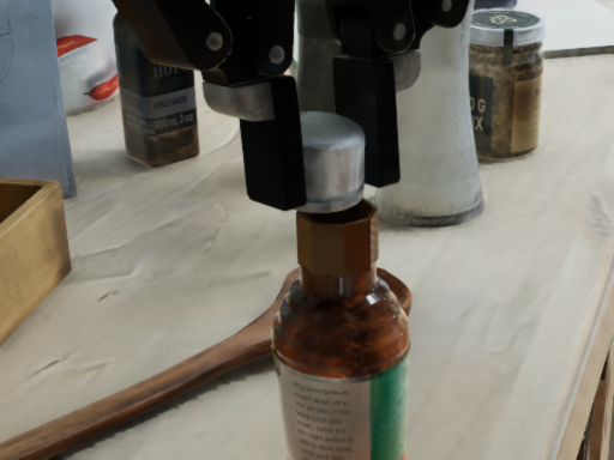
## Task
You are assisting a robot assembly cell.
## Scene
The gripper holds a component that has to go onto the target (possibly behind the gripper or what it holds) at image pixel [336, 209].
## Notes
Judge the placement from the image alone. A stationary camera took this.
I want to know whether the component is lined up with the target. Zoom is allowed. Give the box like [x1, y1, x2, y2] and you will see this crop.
[200, 20, 430, 250]
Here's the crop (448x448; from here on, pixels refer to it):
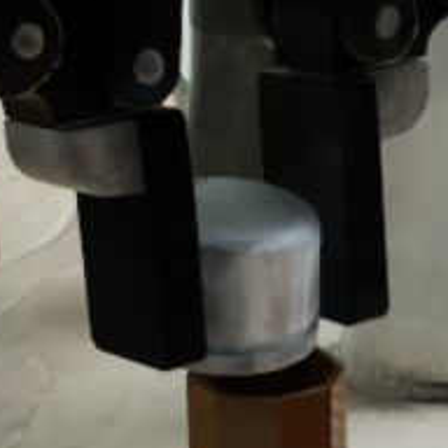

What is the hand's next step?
Swing the component's top 5.0° left and 3.7° away from the camera, pivoting on its leading end. Shift the component 6.7 mm right and 3.7 mm towards the camera. Then guide it straight on.

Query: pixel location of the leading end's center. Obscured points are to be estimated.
(221, 331)

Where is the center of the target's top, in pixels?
(266, 369)

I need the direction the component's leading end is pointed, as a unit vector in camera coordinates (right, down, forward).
[-0.06, 0.88, 0.47]

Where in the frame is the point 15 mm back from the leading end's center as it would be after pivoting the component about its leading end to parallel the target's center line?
(218, 238)

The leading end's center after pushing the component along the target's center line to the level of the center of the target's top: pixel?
(221, 360)

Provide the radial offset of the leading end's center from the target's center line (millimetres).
7.6
